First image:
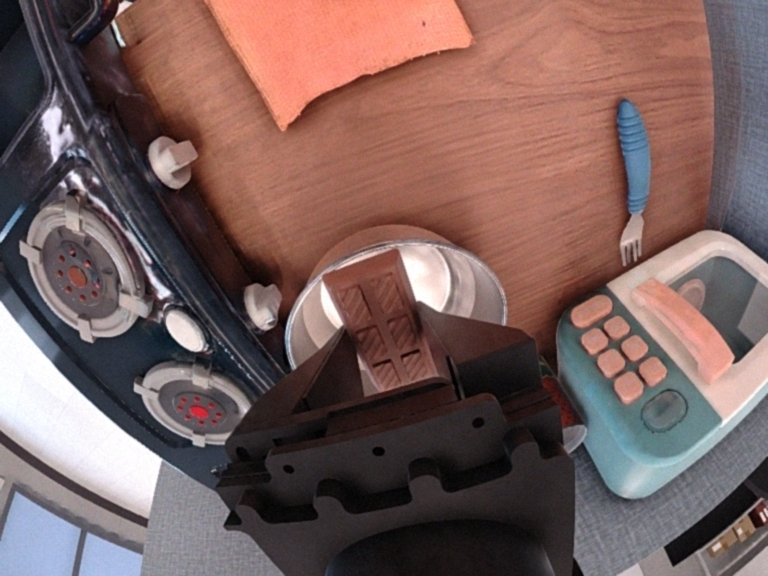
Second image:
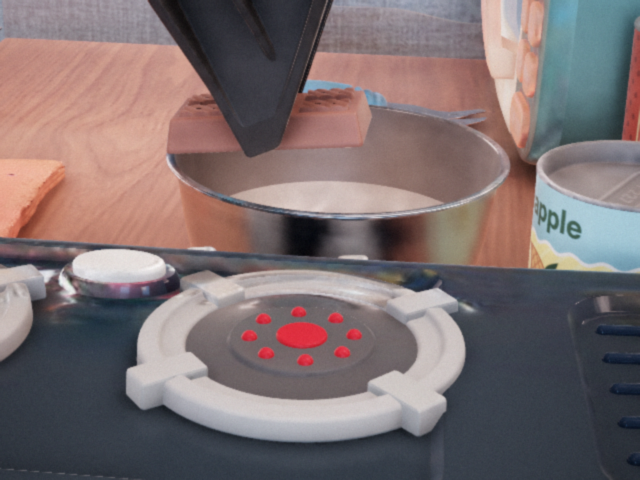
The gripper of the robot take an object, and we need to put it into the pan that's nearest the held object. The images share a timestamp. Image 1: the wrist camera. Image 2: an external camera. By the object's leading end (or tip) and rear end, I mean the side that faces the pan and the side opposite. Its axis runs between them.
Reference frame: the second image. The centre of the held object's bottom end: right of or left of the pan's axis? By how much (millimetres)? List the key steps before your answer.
Leading end at (271, 135), pan at (338, 151)
Gap along the axis ≈ 5.6 mm
Pushed straight in, it lands at (271, 150)
Its miss has a component of 67.1 px left
Scale that way ≈ 2.88 px/mm
Offset = 67.1 / 2.88 = 23.3 mm
Answer: 23.3 mm left
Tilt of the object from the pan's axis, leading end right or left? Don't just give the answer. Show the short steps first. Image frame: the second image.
Leading end at (271, 135)
10 mm back along its center line: (268, 107)
If it were straight, that would be at (271, 107)
The difference has a component of 3.0 px left
At about 2.92 px/mm, that's 3.0 / 2.92 = 1.0 mm
Its rear end leans asin(1.0 / 10) = 6° that way, so its leading end points right
Answer: right
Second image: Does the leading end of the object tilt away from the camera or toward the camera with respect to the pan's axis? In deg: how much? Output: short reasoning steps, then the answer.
Leading end at (271, 135)
10 mm back along its center line: (268, 107)
If it were straight, that would be at (271, 107)
The difference has a component of 0.2 px away from the camera
At about 0.87 px/mm, that's 0.2 / 0.87 = 0.2 mm
Its rear end leans asin(0.2 / 10) = 1° that way, so its leading end points toward the camera
Answer: 1 deg toward
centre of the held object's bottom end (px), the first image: (384, 323)
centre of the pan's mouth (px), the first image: (402, 345)
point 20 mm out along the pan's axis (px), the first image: (409, 373)
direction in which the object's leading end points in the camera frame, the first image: [-0.13, -0.46, 0.88]
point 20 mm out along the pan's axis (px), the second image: (340, 96)
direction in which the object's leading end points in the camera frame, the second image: [0.08, 0.93, 0.37]
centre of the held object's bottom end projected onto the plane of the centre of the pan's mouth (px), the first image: (382, 315)
